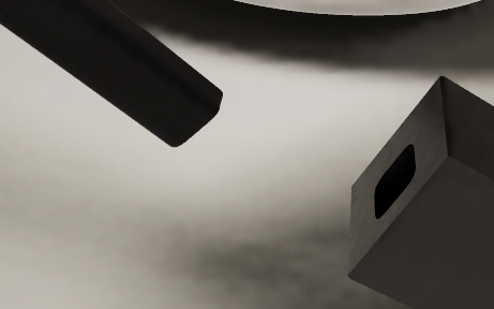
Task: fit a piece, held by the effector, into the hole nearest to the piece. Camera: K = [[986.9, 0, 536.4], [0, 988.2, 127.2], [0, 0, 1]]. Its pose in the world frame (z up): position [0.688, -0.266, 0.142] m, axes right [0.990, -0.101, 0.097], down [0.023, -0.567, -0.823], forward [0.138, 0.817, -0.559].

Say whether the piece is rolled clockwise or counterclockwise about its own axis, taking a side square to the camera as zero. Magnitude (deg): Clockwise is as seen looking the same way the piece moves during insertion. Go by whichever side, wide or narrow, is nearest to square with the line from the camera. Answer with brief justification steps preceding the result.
Across its leading end, its midline runs from (179, 145) to (224, 101)
Square to the camera, that would run from (179, 150) to (224, 97)
So it's rolled about 26° clockwise
Answer: clockwise, 26°
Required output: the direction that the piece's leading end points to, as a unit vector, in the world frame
[0.73, -0.07, -0.68]
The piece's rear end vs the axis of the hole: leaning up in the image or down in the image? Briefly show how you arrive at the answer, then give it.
Leading end at (201, 123)
20 mm back along its center line: (86, 34)
If it were straight, that would be at (70, 56)
The difference has a component of 26.4 px up in the image
At about 7.23 px/mm, that's 26.4 / 7.23 = 3.7 mm
Its rear end leans asin(3.7 / 20) = 11° that way, so its leading end points down in the image
Answer: up
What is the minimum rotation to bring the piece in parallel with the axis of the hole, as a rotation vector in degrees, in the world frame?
[2, -10, 3]
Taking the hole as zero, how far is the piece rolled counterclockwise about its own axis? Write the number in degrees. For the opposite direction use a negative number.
4
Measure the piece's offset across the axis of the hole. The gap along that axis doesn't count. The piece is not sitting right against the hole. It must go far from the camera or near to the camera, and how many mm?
Far from the camera, by 1.2 mm.
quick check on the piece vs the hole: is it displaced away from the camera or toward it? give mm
toward the camera, 1.2 mm
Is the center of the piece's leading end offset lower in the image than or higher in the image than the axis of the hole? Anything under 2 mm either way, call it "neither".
lower
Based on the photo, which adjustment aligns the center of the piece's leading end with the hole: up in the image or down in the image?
up
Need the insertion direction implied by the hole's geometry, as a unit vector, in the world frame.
[0.84, 0.00, -0.54]
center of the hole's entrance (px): (394, 180)
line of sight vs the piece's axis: 79°
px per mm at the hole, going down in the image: 6.2
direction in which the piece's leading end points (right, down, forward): [0.66, 0.62, 0.43]
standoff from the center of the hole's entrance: 31.2 mm
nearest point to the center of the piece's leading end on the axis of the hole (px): (220, 88)
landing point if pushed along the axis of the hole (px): (379, 214)
